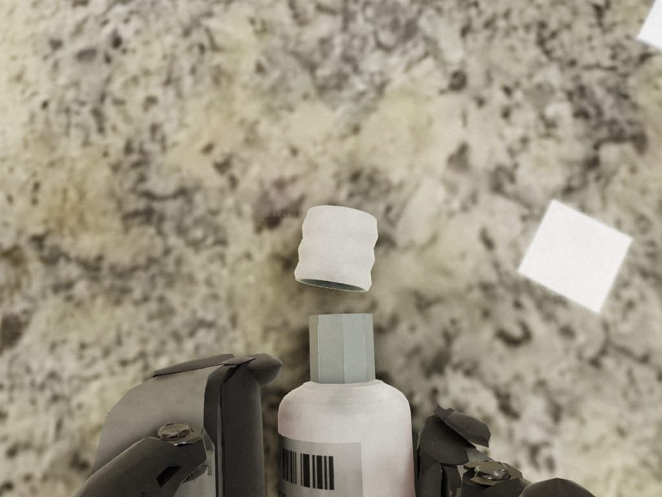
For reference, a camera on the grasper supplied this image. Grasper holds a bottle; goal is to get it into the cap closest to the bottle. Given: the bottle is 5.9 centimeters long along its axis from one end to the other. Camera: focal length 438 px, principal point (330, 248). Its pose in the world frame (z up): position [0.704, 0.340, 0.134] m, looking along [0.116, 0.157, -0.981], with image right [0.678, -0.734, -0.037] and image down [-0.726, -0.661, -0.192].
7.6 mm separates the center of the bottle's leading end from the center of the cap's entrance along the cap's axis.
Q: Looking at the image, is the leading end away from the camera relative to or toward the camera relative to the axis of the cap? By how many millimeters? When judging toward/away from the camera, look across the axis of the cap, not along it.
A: Hard to tell from this view: somewhere between 13.0 mm toward and 1.0 mm toward. A closer look or another angle would help.

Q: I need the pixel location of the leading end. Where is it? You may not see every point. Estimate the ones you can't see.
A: (340, 314)

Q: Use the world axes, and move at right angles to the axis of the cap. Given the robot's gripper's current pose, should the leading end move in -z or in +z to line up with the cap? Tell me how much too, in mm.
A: Hard to tell from this view: probably between 10.0 mm -z and 0.0 mm. A closer look or another angle would help.

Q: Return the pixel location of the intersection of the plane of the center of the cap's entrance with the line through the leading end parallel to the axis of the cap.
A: (345, 285)

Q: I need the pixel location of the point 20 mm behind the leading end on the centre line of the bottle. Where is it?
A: (343, 396)

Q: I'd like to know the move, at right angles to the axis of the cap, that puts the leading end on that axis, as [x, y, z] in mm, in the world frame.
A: [-2.0, 3.0, -3.6]

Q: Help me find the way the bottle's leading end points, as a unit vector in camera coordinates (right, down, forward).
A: [-0.03, -0.98, 0.18]

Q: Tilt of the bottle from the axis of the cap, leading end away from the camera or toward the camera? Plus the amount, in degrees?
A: 0 degrees

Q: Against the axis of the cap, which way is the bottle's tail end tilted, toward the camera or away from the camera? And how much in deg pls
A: 0 degrees

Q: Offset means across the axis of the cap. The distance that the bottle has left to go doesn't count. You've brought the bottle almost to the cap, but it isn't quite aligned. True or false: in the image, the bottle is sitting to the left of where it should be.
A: False

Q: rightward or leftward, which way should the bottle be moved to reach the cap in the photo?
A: leftward

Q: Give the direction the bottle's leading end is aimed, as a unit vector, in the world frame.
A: [0.71, 0.70, 0.01]

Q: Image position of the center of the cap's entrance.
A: (331, 285)

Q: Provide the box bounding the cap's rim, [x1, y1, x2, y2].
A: [299, 278, 364, 290]

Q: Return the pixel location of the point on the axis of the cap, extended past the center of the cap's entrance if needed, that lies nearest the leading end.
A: (327, 313)

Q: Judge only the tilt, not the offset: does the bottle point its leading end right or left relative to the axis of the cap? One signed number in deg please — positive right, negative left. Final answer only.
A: -10

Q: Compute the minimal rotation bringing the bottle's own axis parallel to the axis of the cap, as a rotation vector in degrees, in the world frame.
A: [0, 1, -10]

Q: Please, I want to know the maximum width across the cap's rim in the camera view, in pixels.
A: 66 px

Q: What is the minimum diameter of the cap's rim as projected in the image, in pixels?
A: 7 px

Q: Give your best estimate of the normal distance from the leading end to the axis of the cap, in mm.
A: 5.1 mm

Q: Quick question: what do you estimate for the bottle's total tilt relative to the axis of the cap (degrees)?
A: 10 degrees
